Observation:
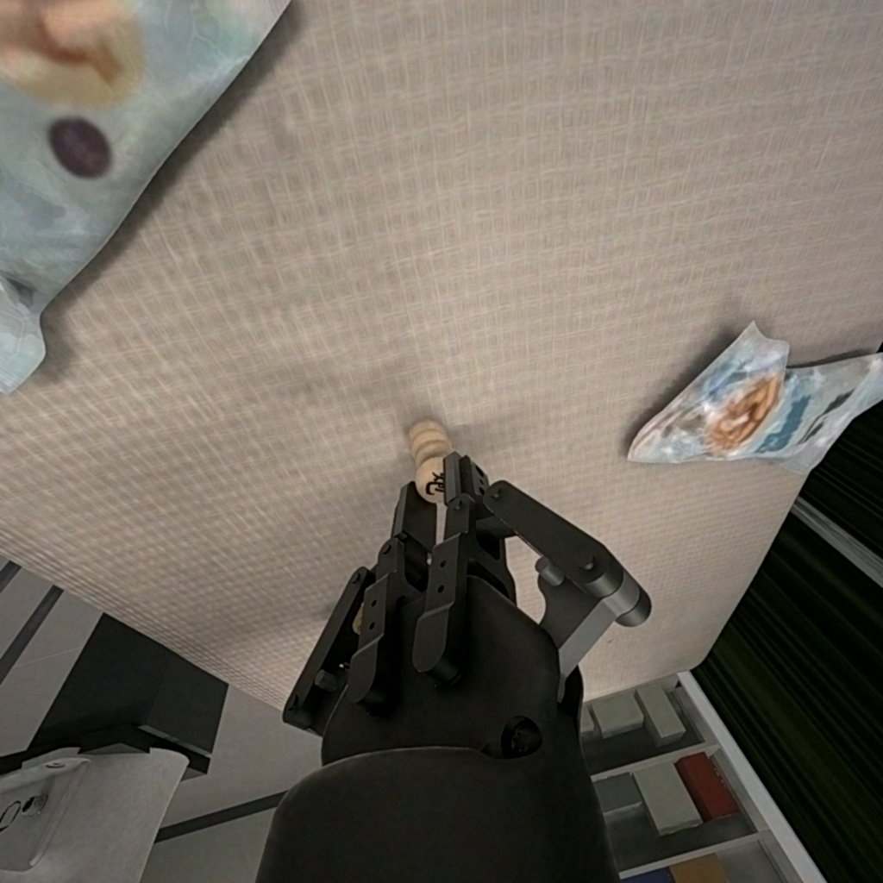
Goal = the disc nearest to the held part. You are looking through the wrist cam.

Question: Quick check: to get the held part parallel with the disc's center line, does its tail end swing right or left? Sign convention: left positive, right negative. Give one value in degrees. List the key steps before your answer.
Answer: Leading end at (439, 474)
10 mm back along its center line: (438, 485)
If it were straight, that would be at (443, 487)
The difference has a component of 4.0 px left
At about 1.93 px/mm, that's 4.0 / 1.93 = 2.1 mm
Its tail end leans asin(2.1 / 10) = 12° that way, so its leading end points right
Answer: -12
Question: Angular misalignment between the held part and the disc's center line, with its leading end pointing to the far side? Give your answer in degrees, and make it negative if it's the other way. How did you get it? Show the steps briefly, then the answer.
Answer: Leading end at (439, 474)
10 mm back along its center line: (438, 485)
If it were straight, that would be at (443, 487)
The difference has a component of 2.9 px to the near side
At about 1.36 px/mm, that's 2.9 / 1.36 = 2.1 mm
Its tail end leans asin(2.1 / 10) = 12° that way, so its leading end points to the far side
Answer: 12
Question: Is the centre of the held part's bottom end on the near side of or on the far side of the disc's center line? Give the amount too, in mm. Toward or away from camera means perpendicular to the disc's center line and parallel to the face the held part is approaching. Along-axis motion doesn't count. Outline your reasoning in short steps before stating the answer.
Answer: Leading end at (439, 474), disc at (438, 467)
Gap along the axis ≈ 13.5 mm
Pushed straight on, it lands at (435, 458)
Its miss has a component of 9.2 px to the near side
Scale that way ≈ 1.3 px/mm
Offset = 9.2 / 1.3 = 7.1 mm
Answer: near side, 7.1 mm
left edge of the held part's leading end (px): (418, 477)
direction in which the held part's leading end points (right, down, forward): [0.07, -0.47, 0.88]
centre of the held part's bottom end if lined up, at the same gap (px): (442, 483)
